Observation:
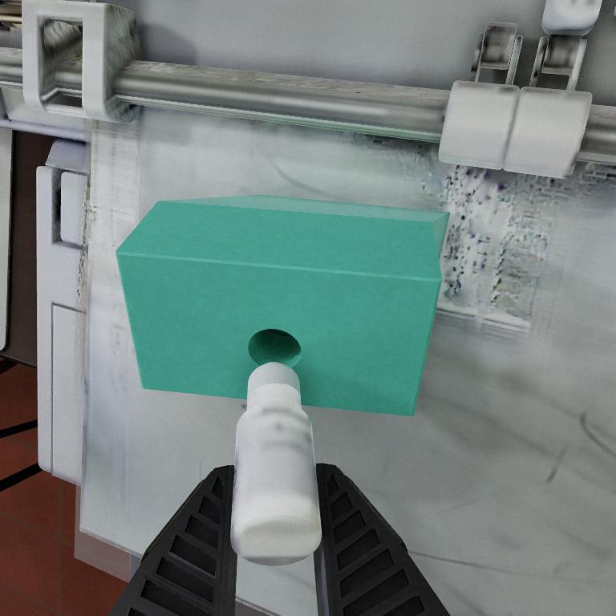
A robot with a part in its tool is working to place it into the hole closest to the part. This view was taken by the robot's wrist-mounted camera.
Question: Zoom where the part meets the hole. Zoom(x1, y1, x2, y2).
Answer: zoom(110, 270, 410, 570)
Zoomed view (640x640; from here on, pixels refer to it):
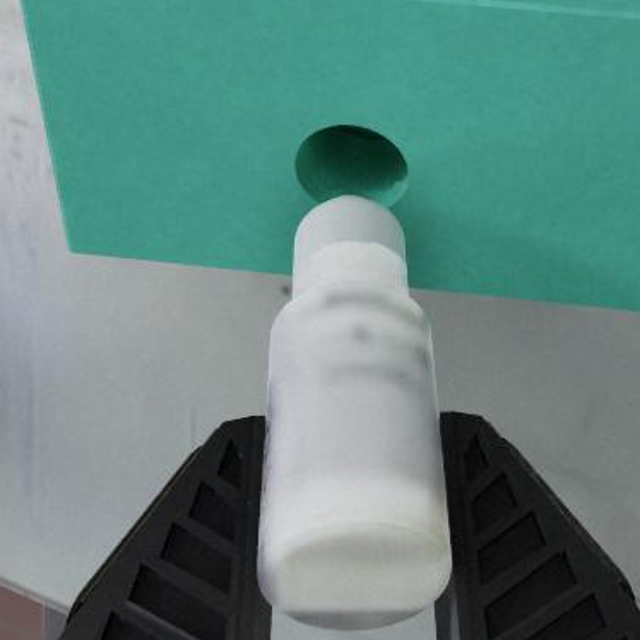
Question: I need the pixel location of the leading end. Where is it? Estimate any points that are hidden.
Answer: (349, 212)
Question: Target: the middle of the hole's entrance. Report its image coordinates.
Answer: (351, 171)
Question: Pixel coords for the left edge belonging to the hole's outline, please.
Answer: (295, 157)
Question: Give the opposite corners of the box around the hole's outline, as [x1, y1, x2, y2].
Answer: [294, 125, 408, 214]
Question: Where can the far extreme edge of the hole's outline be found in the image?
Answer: (341, 212)
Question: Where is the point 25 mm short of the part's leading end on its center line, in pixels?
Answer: (351, 361)
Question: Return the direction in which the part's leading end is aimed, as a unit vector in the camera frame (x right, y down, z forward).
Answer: [-0.06, -0.58, 0.81]
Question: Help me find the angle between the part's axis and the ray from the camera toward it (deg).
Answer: 42
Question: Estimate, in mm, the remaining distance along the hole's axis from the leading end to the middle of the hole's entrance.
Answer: 3.0 mm
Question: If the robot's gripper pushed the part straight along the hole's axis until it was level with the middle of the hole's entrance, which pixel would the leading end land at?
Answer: (352, 197)
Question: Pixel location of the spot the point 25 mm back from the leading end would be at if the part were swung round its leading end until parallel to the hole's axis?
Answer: (313, 357)
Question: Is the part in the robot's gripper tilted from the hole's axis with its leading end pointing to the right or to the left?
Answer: Left
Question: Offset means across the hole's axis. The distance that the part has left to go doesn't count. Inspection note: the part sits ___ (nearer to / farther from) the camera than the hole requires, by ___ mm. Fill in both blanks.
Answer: Farther from, 4.4 mm
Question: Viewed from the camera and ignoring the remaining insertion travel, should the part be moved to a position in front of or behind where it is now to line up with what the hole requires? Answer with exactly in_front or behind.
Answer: in_front
